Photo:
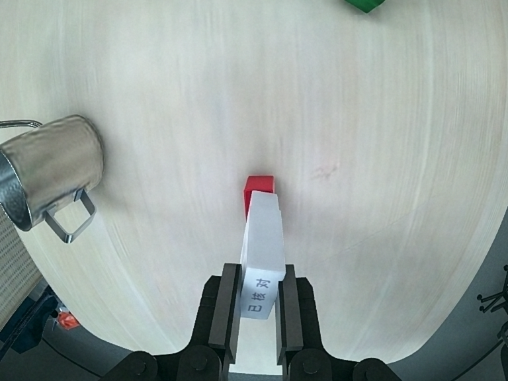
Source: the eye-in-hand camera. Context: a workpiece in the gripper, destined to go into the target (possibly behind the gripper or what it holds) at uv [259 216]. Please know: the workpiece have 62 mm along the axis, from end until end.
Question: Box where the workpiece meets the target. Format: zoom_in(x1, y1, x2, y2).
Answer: zoom_in(170, 160, 350, 340)
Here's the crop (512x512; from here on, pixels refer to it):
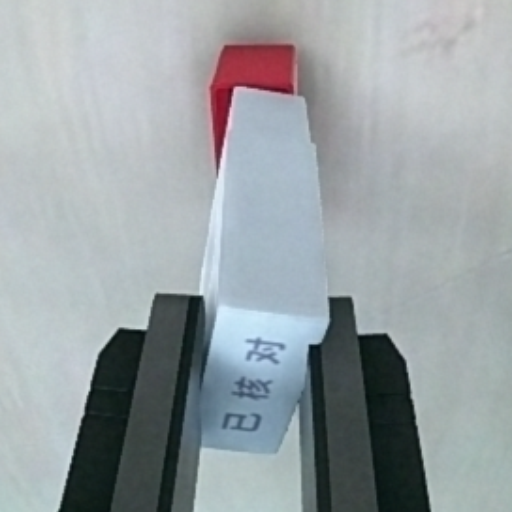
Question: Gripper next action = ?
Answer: Tilt the workpiece's tail end 4 degrees left, pivoting on its leading end. Twist it 12 degrees counterclockwise, as seen from its tail end. Then guide it straight in.
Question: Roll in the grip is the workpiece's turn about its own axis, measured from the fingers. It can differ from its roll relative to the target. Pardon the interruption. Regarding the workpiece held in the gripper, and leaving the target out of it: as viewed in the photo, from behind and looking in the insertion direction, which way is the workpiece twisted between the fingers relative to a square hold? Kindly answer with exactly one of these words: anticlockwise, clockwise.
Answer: clockwise
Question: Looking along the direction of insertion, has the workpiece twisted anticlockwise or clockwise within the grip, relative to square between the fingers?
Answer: clockwise
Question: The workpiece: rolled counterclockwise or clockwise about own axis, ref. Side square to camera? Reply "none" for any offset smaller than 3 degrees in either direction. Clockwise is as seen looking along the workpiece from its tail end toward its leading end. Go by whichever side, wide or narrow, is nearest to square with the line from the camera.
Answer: Clockwise
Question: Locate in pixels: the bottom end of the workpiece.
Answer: (255, 161)
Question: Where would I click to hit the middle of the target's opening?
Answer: (254, 159)
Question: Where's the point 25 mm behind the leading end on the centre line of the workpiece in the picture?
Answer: (254, 233)
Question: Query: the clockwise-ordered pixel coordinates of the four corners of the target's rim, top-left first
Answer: (213, 87), (289, 86), (291, 223), (224, 222)
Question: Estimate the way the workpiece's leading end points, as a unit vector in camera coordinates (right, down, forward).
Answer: [0.03, -0.43, 0.90]
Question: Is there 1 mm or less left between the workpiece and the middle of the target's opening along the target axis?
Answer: Yes
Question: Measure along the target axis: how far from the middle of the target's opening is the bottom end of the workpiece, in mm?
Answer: 1 mm
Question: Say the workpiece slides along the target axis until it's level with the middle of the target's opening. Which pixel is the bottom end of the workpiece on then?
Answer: (255, 159)
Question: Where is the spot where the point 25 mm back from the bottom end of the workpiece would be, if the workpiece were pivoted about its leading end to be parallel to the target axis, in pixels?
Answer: (245, 233)
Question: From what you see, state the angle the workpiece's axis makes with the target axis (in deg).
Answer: 4
